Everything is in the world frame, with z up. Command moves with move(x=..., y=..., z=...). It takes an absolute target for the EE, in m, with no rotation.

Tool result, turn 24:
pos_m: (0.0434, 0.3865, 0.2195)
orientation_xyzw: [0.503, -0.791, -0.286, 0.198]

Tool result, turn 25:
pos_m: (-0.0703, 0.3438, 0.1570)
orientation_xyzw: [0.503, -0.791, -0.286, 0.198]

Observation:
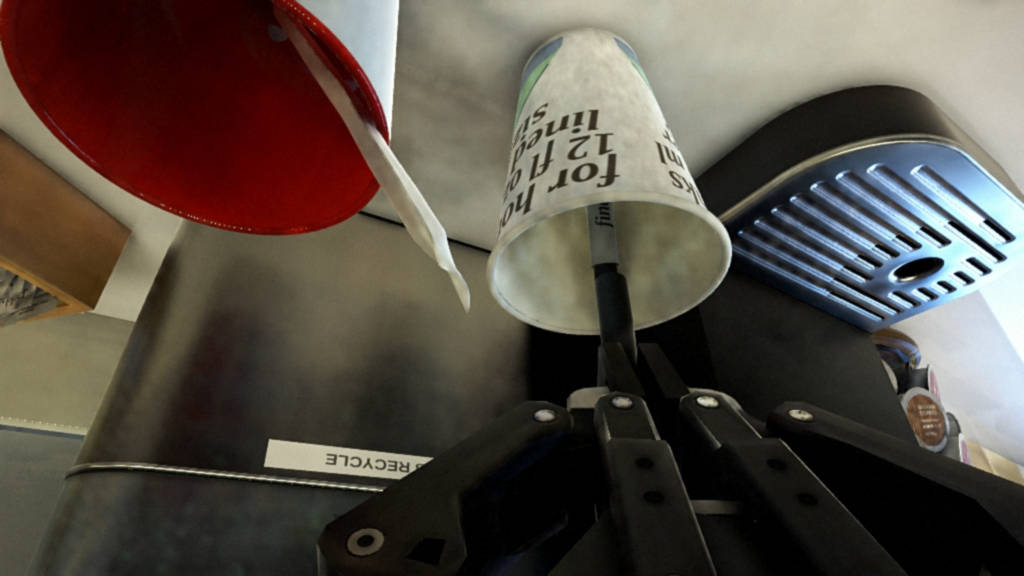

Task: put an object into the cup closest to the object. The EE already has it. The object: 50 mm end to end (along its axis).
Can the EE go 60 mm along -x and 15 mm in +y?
move(x=-0.1303, y=0.3588, z=0.1570)
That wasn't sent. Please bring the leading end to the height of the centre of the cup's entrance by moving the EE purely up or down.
move(x=-0.0703, y=0.3438, z=0.1555)
